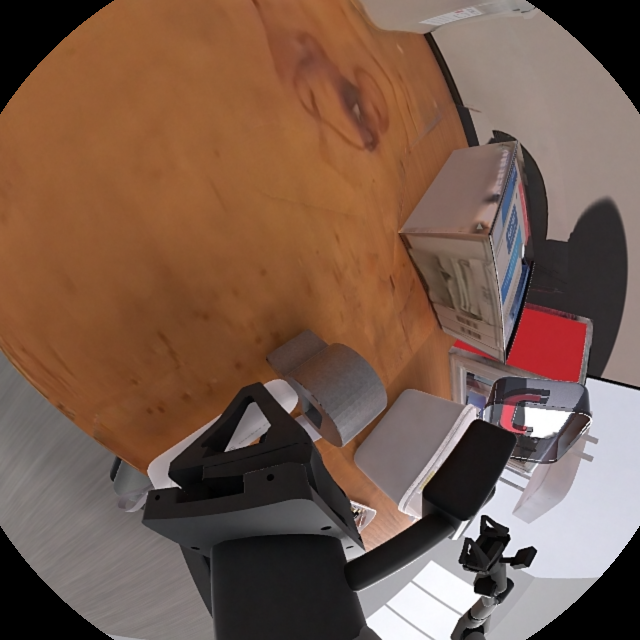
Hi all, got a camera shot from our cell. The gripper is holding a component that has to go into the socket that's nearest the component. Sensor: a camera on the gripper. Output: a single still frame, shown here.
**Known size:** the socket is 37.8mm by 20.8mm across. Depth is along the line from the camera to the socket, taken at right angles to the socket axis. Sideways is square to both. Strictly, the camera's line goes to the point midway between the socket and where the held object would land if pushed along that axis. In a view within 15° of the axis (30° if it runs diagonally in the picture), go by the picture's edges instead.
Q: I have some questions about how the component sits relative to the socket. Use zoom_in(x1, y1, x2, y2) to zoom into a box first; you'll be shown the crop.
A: zoom_in(200, 290, 370, 460)
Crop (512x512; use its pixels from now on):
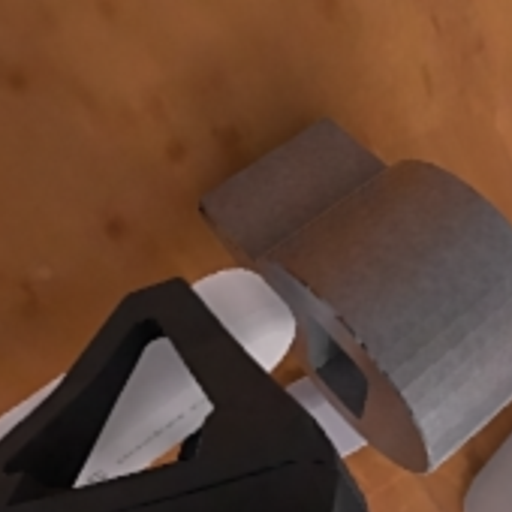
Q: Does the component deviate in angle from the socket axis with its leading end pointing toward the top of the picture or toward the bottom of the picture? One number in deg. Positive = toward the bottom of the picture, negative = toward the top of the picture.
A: -1.4
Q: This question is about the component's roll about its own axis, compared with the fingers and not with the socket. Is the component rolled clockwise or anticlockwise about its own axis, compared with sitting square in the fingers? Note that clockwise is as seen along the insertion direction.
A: Clockwise
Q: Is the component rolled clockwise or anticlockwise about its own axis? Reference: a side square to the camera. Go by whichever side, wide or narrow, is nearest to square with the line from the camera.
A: Anticlockwise
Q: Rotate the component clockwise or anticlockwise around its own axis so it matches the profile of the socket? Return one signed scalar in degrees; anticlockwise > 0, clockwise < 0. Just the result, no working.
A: -0.7
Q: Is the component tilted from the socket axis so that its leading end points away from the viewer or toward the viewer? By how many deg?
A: Away, 1.0 degrees
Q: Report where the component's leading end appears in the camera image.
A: [278, 299]
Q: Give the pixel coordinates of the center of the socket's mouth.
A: [336, 371]
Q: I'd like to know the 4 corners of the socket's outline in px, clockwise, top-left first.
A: [307, 309], [370, 379], [361, 424], [308, 365]
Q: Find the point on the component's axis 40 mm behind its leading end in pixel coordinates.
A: [139, 401]
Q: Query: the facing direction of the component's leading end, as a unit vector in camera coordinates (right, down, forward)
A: [0.74, -0.49, 0.46]
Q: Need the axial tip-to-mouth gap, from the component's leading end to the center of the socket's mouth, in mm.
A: 1.3 mm
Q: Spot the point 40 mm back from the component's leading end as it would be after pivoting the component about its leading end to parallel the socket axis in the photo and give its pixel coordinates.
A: [136, 398]
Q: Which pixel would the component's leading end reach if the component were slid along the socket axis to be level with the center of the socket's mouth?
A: [282, 296]
